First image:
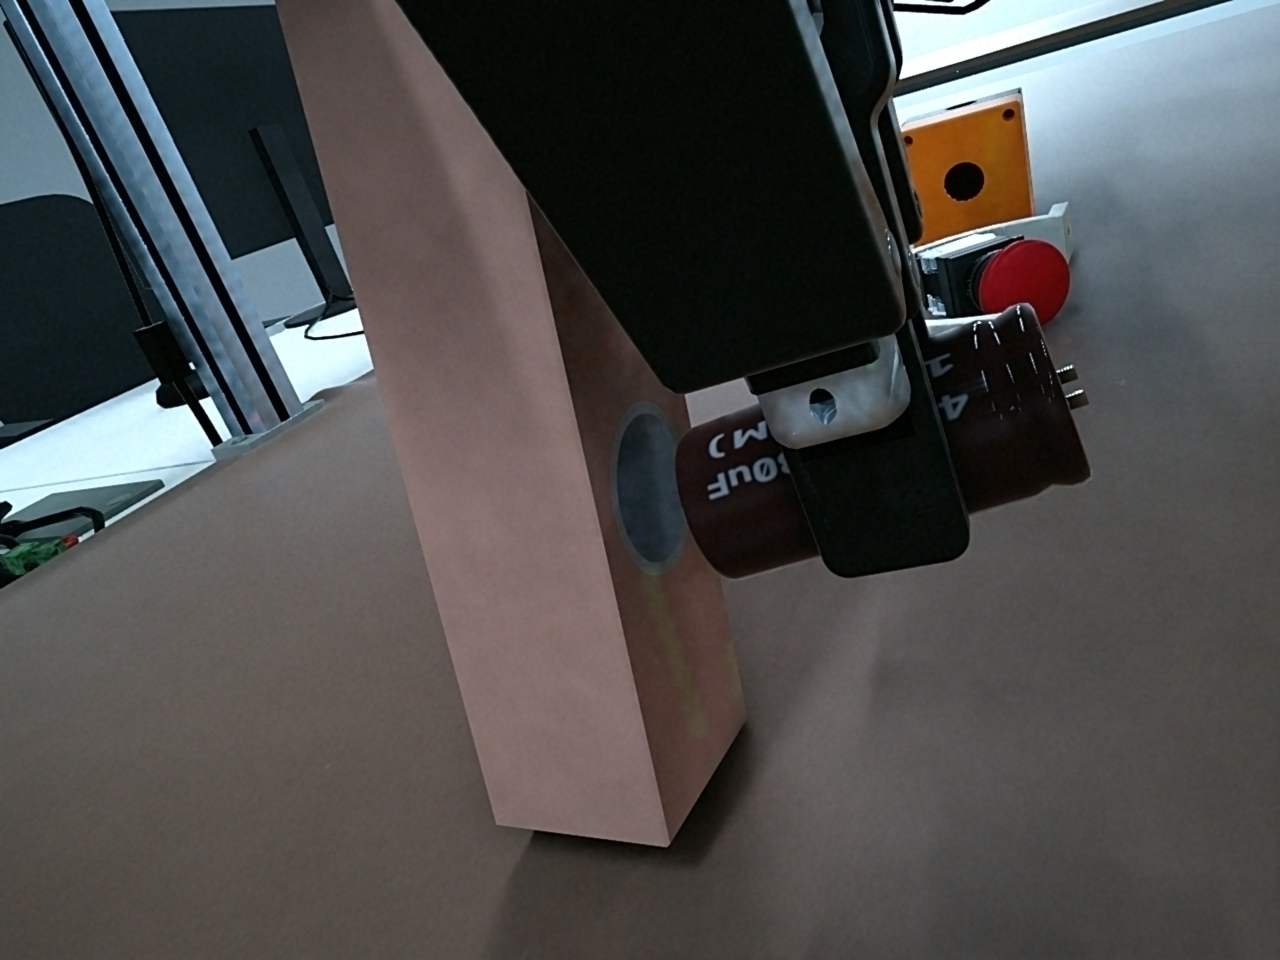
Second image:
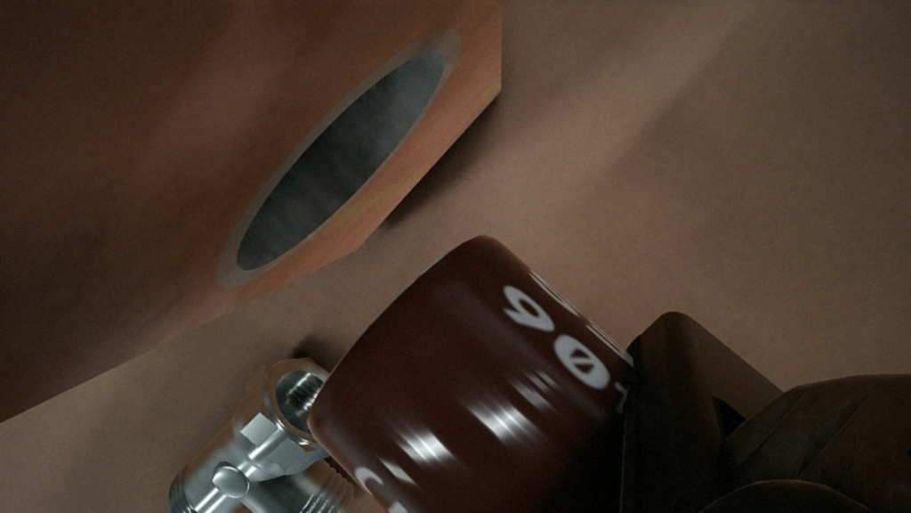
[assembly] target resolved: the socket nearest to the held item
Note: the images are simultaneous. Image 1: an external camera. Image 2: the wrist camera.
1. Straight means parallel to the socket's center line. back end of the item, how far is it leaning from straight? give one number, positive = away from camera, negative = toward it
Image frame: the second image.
-13°

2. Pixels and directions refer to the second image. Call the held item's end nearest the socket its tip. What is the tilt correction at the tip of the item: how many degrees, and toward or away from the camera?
13° toward the camera

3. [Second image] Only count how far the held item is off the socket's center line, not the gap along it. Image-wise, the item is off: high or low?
Low

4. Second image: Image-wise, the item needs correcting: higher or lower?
Higher

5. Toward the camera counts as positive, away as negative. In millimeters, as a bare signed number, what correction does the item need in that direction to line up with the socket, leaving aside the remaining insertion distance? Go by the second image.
4

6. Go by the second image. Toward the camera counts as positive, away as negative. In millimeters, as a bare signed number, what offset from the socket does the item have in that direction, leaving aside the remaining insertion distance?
-4

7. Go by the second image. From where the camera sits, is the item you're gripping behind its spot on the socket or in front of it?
Behind
